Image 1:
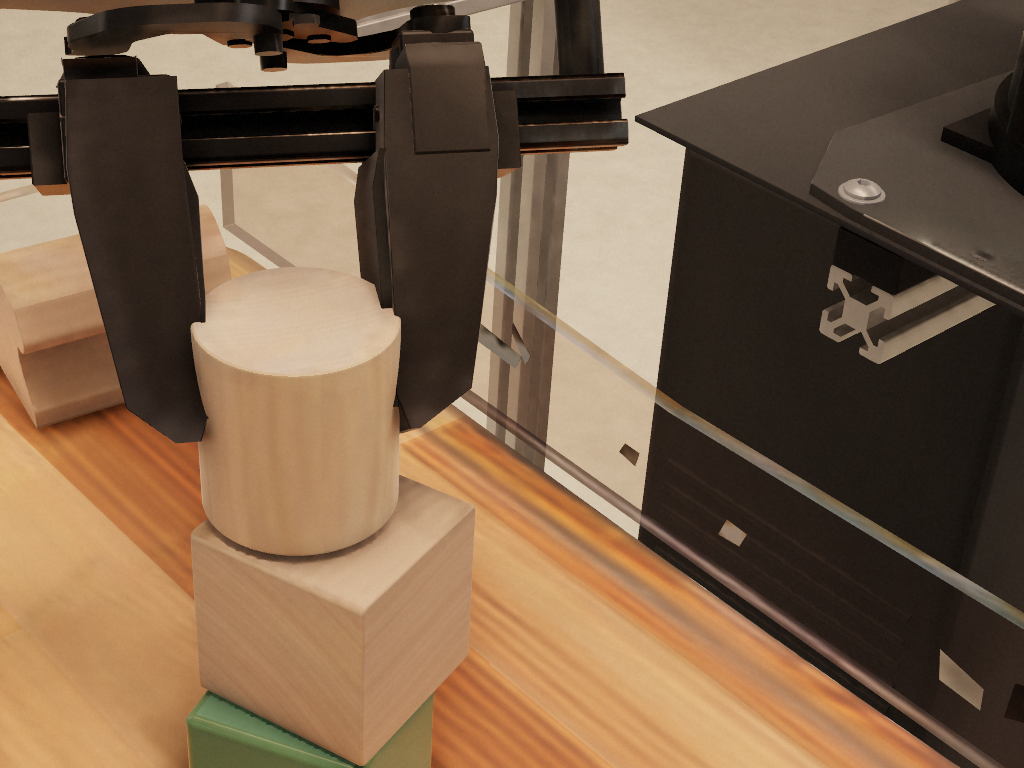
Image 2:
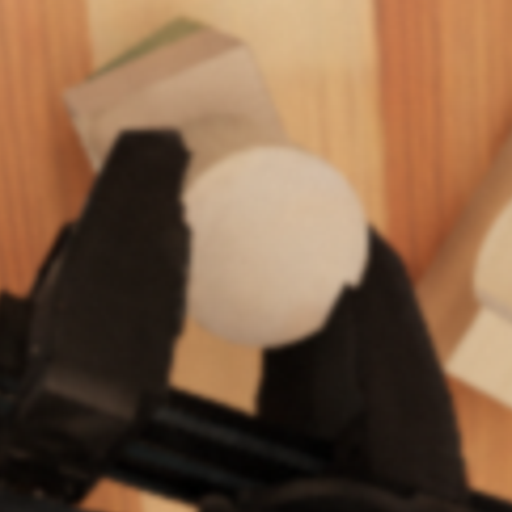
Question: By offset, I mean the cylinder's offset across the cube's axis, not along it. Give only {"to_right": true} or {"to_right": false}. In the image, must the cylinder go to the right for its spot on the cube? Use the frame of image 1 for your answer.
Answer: {"to_right": true}

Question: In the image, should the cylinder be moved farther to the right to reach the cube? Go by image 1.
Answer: Yes

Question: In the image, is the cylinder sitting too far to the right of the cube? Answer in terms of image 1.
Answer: No

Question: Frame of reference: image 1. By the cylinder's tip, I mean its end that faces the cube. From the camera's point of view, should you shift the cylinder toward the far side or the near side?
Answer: The near side

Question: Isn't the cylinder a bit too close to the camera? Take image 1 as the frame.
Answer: No

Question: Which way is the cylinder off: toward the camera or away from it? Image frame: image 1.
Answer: Away from the camera, 3.6 mm.
